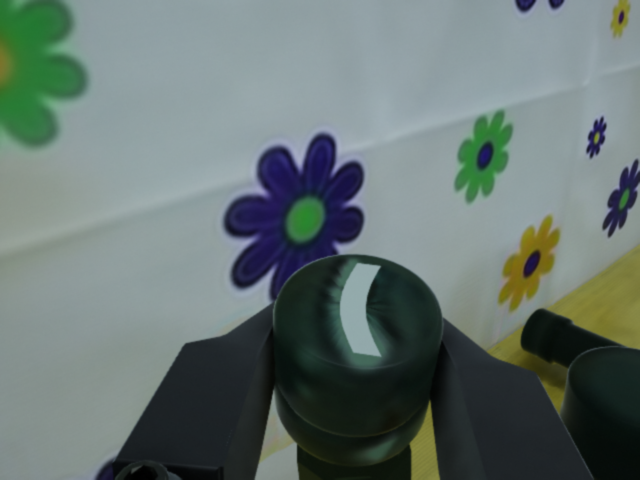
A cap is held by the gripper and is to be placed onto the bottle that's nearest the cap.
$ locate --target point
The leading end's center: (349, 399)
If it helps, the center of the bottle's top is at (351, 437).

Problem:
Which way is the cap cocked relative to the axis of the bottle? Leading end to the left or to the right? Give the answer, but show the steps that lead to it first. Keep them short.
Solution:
Leading end at (349, 399)
20 mm back along its center line: (355, 336)
If it were straight, that would be at (345, 320)
The difference has a component of 9.3 px to the right
At about 5.2 px/mm, that's 9.3 / 5.2 = 1.8 mm
Its back end leans asin(1.8 / 20) = 5° that way, so its leading end points to the left
Answer: Left
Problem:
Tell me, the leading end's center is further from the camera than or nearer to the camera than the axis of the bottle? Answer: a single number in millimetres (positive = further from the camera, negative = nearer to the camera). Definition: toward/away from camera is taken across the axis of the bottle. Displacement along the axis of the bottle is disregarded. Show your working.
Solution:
Leading end at (349, 399), bottle at (351, 437)
Gap along the axis ≈ 11.5 mm
Pushed straight on, it lands at (352, 438)
Its miss has a component of 1.2 px nearer to the camera
Scale that way ≈ 3.48 px/mm
Offset = 1.2 / 3.48 = 0.3 mm
Answer: -0.3
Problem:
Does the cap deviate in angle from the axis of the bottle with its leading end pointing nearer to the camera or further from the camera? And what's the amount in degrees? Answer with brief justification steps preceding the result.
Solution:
If it were straight, the cap would be seen about 47° from end-on
It's seen about 35° from end-on
Its back end leans 47 - 35 = 12° nearer to the camera, so its leading end points further from the camera
Answer: Further, 12°
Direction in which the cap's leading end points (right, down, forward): [-0.02, 0.78, 0.63]
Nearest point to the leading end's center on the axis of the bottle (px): (349, 398)
